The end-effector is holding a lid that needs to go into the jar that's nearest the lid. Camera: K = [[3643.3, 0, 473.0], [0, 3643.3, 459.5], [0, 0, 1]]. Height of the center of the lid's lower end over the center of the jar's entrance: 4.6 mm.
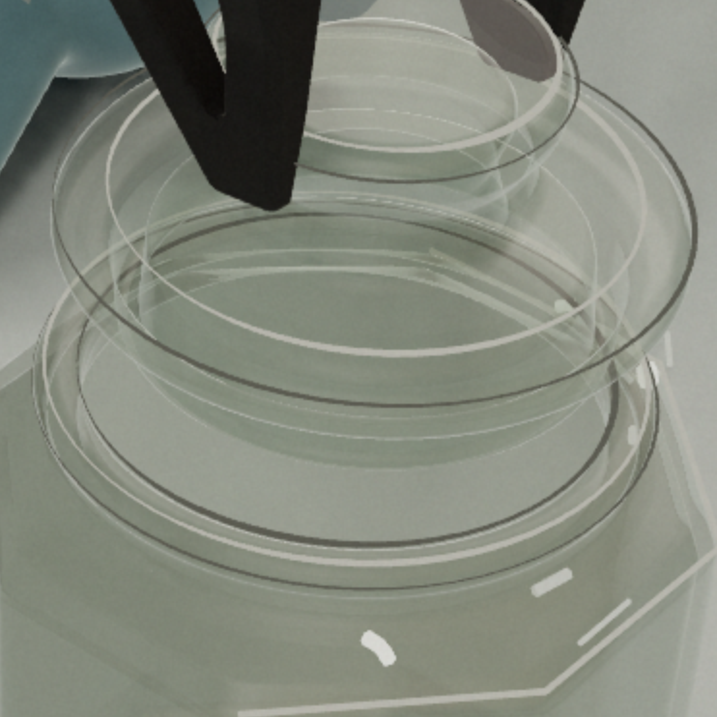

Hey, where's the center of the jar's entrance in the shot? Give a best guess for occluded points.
(344, 368)
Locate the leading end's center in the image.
(366, 314)
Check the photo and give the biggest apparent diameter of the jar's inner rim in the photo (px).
537 px
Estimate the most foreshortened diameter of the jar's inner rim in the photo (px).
326 px
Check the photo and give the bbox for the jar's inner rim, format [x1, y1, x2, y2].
[78, 213, 612, 542]
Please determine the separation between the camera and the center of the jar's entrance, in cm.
55.5 cm
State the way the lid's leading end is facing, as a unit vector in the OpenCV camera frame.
[-0.09, 0.76, 0.64]
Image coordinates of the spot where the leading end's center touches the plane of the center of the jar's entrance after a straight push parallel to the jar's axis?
(364, 338)
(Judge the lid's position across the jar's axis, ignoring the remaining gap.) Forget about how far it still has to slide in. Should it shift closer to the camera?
Yes
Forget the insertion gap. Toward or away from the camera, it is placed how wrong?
Too far away from the camera
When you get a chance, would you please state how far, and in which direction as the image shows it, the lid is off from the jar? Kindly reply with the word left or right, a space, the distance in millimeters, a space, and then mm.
right 2.5 mm
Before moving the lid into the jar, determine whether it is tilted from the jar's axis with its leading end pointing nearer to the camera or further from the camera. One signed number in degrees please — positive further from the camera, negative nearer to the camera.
1.2
